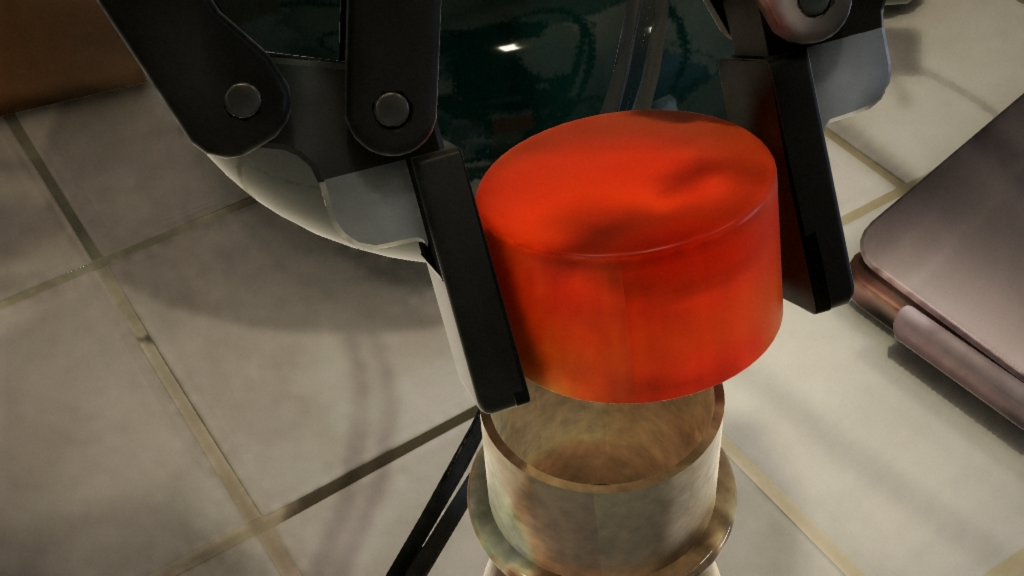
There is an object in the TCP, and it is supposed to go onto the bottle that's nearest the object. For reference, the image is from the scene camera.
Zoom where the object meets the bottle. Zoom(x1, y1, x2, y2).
zoom(410, 6, 980, 576)
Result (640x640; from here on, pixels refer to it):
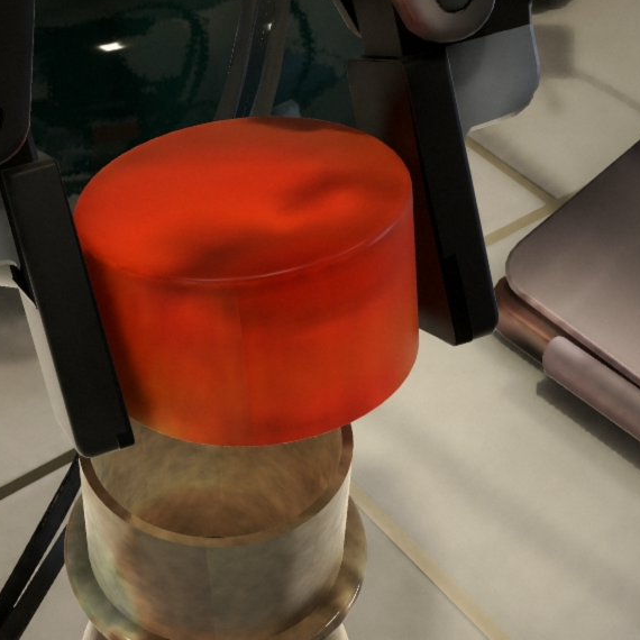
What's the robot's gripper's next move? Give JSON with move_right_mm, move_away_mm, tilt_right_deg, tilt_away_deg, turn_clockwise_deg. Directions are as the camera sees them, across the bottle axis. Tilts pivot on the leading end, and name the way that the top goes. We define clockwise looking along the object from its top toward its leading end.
{"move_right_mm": -5.8, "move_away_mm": -6.6, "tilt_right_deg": 7, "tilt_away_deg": -11, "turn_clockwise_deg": 0}
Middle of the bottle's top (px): (214, 435)
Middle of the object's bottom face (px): (257, 348)
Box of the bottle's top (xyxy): [77, 338, 352, 547]
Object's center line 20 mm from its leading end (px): (242, 221)
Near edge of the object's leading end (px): (255, 448)
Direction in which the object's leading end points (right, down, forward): [0.15, 0.83, 0.54]
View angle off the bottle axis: 40.9 degrees
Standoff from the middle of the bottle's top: 10.4 mm
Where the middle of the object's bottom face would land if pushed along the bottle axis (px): (256, 400)
